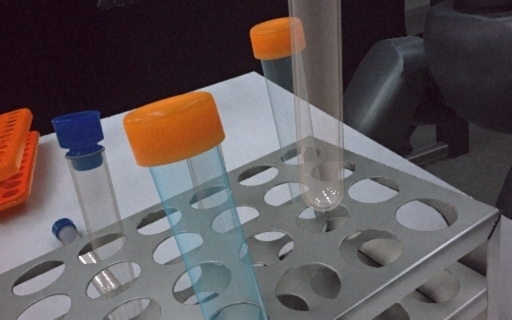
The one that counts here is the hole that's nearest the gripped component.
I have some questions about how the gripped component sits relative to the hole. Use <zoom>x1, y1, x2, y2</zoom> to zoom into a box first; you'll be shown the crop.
<zoom>210, 40, 420, 250</zoom>
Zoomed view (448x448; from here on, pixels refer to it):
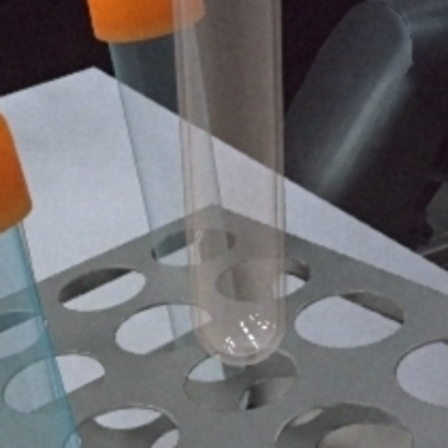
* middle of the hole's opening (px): (240, 376)
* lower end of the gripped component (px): (240, 360)
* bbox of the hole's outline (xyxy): [185, 345, 297, 410]
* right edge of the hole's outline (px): (297, 368)
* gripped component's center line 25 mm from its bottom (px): (234, 214)
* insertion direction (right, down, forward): [0.21, 0.88, 0.42]
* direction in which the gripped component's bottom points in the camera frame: [0.09, 0.93, 0.35]
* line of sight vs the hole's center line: 56°
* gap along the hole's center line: 2.7 mm
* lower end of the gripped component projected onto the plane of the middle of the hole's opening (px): (242, 374)
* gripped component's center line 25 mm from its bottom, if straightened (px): (217, 221)
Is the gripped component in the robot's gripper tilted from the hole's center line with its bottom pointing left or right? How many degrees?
6° left
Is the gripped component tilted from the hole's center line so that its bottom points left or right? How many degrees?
6° left
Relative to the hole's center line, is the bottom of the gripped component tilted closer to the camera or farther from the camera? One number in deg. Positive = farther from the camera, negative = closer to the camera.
-5
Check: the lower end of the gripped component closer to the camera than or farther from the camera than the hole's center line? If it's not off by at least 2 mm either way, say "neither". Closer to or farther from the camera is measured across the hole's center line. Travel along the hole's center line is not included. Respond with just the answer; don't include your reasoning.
neither
